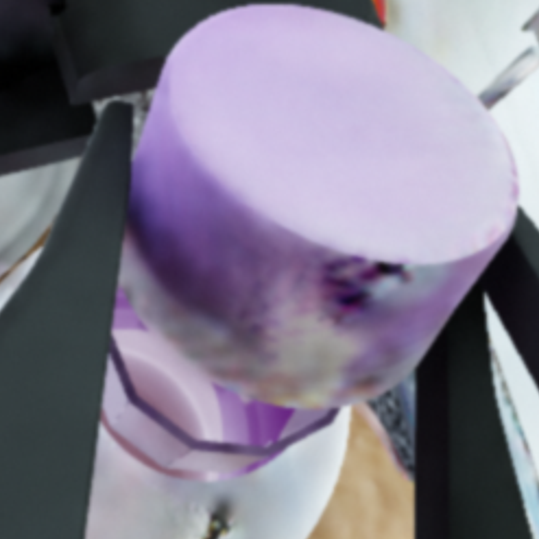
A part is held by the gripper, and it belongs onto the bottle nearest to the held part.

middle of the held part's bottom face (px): (280, 253)
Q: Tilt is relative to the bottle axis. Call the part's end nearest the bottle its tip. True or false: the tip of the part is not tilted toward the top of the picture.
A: True
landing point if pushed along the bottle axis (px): (259, 279)
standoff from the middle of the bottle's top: 11.8 mm
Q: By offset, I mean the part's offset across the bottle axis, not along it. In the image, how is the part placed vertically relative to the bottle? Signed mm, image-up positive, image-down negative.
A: +5.4 mm
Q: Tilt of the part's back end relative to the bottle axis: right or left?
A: right
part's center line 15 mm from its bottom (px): (316, 183)
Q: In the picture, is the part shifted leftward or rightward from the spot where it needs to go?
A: It's shifted rightward.
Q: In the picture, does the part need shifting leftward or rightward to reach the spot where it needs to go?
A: It needs shifting leftward.
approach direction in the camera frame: [-0.29, 0.44, 0.85]
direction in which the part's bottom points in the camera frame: [-0.32, 0.69, 0.65]
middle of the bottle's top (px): (242, 311)
